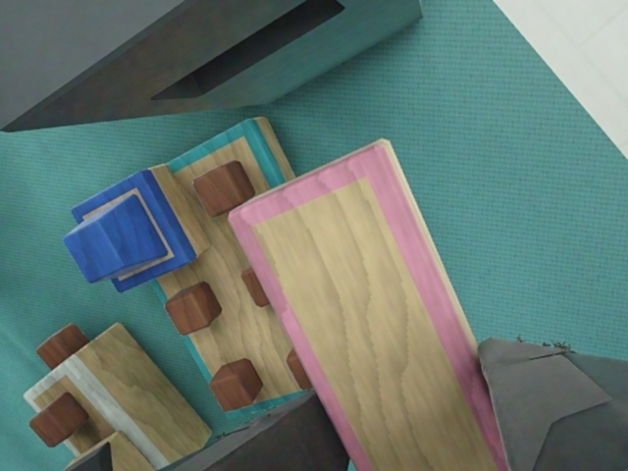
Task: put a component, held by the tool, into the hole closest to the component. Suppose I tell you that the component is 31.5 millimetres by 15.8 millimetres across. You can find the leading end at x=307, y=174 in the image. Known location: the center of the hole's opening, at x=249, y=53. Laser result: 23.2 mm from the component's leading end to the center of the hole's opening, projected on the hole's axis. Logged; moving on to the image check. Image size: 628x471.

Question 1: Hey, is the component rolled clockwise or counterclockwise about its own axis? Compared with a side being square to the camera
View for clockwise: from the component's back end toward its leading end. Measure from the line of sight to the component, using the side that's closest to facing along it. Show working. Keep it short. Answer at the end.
Across its leading end, its midline runs from x=239, y=205 to x=383, y=139
Square to the camera, that would run from x=232, y=209 to x=382, y=138
So it's rolled about 17° counterclockwise
Final answer: Counterclockwise

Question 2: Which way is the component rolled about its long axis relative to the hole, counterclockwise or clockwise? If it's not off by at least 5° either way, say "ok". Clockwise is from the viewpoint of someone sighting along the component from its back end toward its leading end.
ok

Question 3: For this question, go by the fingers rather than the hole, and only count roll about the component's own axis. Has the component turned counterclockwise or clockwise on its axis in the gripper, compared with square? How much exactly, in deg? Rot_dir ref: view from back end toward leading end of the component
Clockwise, 1°

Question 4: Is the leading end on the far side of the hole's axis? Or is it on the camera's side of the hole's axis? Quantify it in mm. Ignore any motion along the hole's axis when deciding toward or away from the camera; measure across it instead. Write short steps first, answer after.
Leading end at x=307, y=174, hole at x=249, y=53
Gap along the axis ≈ 23.2 mm
Pushed straight in, it lands at x=251, y=58
Its miss has a component of 5.3 px away from the camera
Scale that way ≈ 1.31 px/mm
Offset = 5.3 / 1.31 = 4.0 mm
Final answer: Far side, 4.0 mm

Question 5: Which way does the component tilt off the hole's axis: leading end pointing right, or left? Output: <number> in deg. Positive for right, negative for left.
1
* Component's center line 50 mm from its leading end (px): x=410, y=393
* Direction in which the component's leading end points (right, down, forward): [-0.43, -0.89, -0.17]
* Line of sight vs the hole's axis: 77°
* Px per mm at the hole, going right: 5.8
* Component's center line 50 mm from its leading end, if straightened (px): x=412, y=391
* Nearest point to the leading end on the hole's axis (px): x=308, y=174
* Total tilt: 1°
